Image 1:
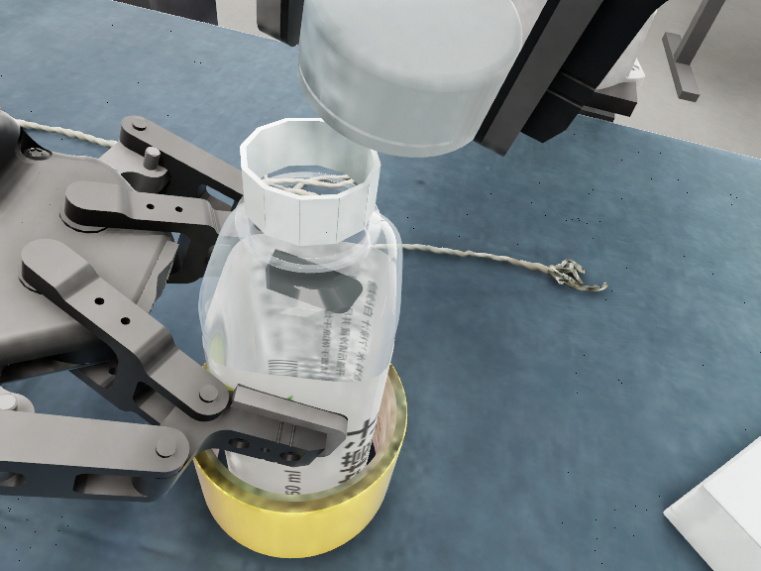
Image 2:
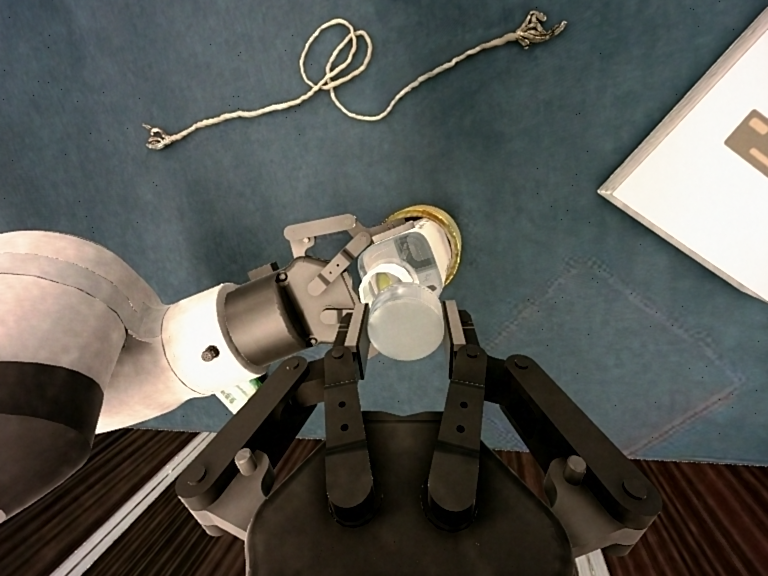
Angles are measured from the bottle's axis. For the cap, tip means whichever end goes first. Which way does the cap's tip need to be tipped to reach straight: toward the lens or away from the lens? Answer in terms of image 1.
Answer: Toward the lens, by 13°.
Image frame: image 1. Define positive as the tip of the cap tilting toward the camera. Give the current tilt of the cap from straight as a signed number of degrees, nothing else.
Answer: -13
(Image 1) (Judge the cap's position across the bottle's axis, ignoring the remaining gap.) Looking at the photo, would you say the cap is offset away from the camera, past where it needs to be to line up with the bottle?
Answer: No
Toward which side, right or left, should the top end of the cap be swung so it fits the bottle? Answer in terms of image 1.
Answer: left
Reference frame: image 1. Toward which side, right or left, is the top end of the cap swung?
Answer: right
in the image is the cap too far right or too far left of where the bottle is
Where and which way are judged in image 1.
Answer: too far right
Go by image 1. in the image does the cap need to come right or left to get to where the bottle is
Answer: left
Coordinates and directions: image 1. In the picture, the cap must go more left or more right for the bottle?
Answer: More left
